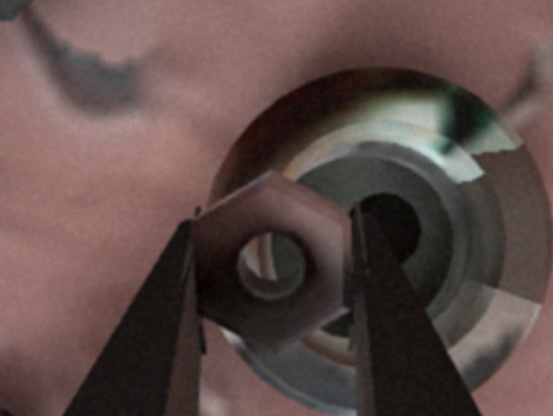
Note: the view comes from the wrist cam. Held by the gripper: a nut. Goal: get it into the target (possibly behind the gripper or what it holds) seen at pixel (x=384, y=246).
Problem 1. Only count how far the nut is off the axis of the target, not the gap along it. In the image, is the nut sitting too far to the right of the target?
No

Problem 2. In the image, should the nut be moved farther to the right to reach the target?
Yes

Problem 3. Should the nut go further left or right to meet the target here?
right

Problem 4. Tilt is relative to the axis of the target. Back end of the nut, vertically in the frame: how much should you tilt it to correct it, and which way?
7°, up

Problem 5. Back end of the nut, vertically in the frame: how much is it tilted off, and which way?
7°, down

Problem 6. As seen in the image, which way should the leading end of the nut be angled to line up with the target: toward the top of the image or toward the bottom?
bottom
